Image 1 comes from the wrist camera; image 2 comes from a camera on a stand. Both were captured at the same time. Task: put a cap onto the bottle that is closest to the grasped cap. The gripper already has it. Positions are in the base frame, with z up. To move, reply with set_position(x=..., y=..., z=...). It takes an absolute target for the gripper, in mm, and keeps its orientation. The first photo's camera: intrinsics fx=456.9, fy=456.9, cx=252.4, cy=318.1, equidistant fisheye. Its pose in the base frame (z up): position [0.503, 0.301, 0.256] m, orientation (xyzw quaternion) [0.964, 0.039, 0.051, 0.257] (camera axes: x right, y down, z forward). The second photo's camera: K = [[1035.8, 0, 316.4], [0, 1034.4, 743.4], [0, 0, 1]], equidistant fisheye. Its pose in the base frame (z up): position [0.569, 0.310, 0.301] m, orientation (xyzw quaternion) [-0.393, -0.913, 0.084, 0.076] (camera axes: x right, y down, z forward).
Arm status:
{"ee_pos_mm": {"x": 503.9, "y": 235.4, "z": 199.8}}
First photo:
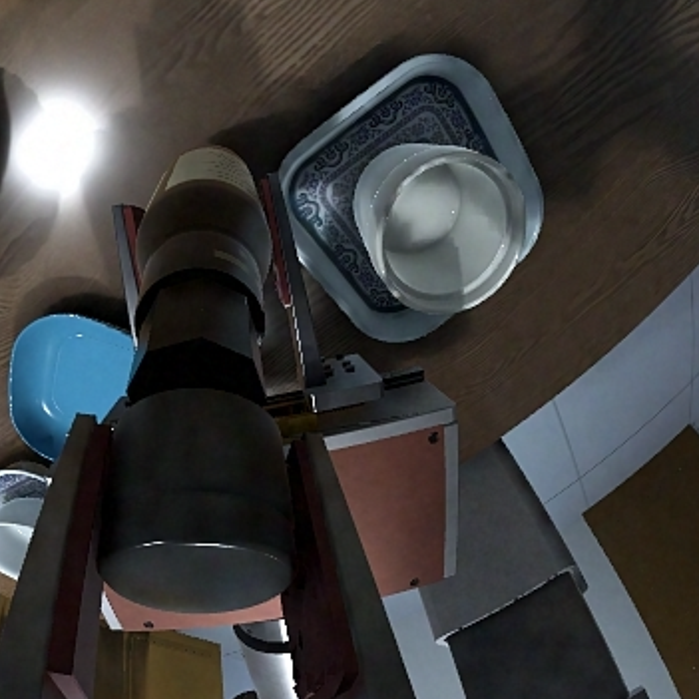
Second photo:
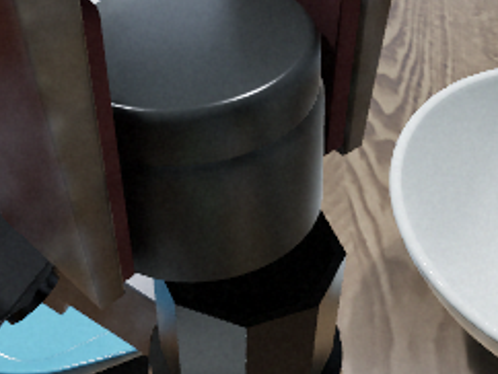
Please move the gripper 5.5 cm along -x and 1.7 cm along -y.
set_position(x=448.9, y=218.4, z=199.8)
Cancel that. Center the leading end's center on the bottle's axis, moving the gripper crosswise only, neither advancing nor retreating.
set_position(x=503.5, y=243.7, z=199.8)
